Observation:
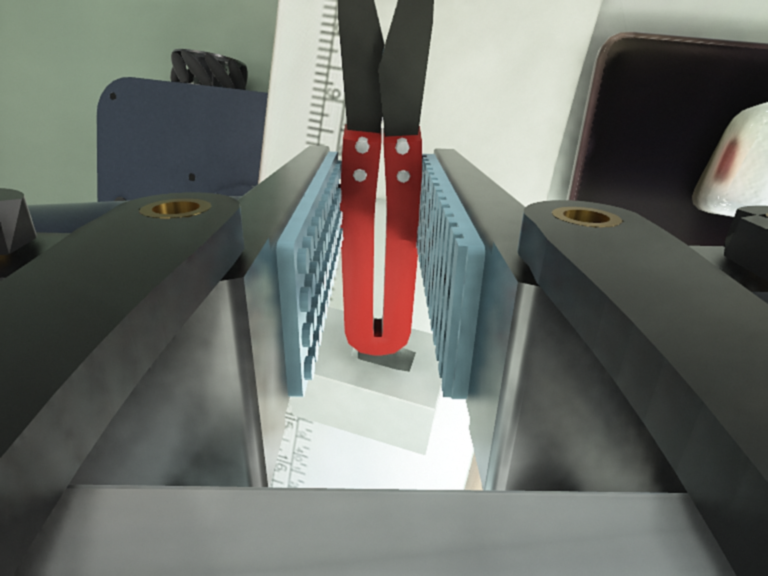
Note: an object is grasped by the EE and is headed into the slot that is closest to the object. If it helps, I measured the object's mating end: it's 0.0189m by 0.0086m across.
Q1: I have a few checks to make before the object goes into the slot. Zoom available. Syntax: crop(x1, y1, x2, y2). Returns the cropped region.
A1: crop(250, 110, 530, 390)
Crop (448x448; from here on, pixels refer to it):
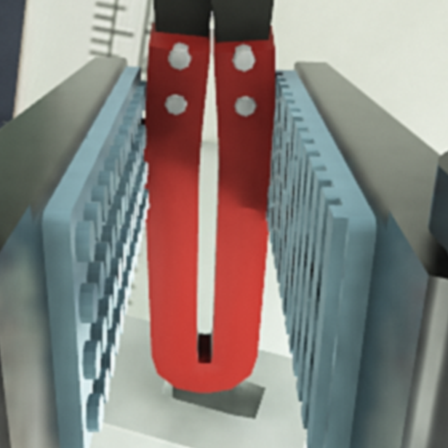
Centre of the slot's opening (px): (213, 390)
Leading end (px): (203, 377)
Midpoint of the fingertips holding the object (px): (209, 148)
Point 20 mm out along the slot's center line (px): (219, 318)
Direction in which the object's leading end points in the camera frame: [-0.03, 0.76, 0.65]
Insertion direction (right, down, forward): [-0.06, 0.75, 0.66]
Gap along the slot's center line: 0.77 cm
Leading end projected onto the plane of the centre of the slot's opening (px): (201, 403)
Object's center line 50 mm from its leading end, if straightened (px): (220, 148)
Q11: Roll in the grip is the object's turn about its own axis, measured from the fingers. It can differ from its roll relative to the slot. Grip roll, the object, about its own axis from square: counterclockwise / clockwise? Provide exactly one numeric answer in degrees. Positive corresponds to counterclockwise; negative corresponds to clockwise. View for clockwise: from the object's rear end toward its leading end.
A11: 0
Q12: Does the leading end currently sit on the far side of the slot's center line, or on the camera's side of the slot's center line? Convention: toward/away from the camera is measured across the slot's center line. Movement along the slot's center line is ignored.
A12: Camera's side
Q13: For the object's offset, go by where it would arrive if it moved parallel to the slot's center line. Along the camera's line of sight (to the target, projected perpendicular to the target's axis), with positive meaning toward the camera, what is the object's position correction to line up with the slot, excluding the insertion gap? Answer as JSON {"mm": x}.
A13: {"mm": -3.7}
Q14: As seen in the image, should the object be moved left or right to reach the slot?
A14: Right
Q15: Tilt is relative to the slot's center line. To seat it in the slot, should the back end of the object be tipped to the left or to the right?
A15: right
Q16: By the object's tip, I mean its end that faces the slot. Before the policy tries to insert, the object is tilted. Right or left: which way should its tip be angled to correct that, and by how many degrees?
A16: Left, 2 degrees
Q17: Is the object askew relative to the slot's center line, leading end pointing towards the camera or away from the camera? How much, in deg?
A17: 0 deg
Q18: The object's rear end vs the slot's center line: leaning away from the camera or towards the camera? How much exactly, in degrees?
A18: 0 deg
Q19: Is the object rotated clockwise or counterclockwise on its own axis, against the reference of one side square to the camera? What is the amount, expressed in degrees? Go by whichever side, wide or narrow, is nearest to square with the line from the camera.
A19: Counterclockwise, 1 deg
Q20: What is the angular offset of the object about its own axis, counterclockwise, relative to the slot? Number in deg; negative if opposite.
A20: 17
